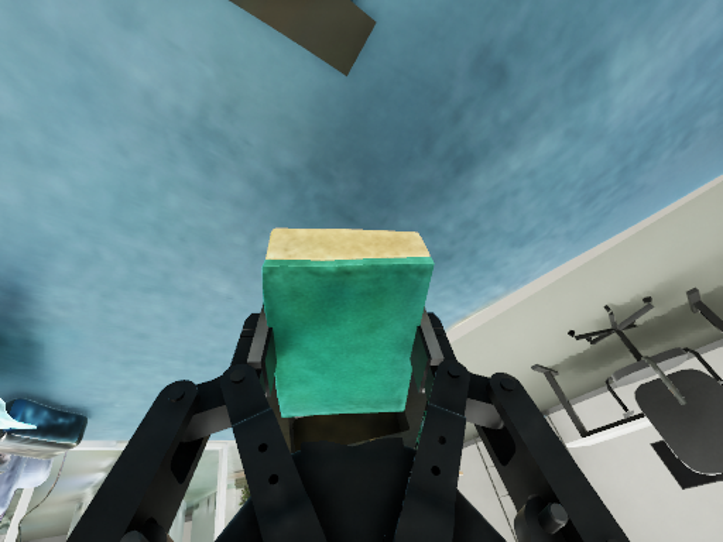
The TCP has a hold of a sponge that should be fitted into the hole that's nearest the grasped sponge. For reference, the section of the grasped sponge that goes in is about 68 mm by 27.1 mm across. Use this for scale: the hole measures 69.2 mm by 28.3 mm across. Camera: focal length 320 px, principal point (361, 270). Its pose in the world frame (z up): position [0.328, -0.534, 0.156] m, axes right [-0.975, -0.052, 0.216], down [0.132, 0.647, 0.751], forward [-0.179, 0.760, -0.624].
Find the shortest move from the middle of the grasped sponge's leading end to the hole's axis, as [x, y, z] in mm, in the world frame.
[-1.8, 0.0, 9.2]
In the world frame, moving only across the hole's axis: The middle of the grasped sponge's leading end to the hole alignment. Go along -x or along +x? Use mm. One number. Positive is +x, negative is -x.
-1.8
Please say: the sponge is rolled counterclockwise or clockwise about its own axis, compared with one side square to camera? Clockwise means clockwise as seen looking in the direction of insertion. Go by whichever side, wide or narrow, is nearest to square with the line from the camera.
Counterclockwise
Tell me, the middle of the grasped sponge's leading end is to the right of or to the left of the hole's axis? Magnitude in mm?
Left, 3.8 mm
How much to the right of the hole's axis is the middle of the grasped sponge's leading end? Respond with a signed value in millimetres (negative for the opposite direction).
-3.8
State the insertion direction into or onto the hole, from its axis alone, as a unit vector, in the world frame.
[0.00, 1.00, 0.00]
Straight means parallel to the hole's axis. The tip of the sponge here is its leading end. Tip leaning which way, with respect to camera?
Toward the camera.
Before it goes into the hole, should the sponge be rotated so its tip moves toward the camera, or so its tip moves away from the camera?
It should be rotated so its tip moves away from the camera.
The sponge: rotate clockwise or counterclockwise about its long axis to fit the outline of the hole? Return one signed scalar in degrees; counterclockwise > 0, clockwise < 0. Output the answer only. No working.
9
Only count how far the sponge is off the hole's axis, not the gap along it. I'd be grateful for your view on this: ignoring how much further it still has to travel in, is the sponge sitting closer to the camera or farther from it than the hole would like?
farther
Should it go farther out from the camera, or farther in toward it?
Farther in toward the camera, 8.6 mm.
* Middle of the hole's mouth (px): (348, 417)
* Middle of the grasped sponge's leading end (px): (342, 394)
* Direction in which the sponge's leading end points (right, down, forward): [-0.05, 0.82, 0.57]
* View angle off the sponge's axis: 34 degrees
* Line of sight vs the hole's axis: 16 degrees
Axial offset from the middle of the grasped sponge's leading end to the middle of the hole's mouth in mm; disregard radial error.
Hard to tell from this far: roughly 5 to 27 mm. A closer look would help.
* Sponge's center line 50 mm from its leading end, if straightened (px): (343, 356)
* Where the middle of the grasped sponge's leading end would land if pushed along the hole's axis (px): (342, 403)
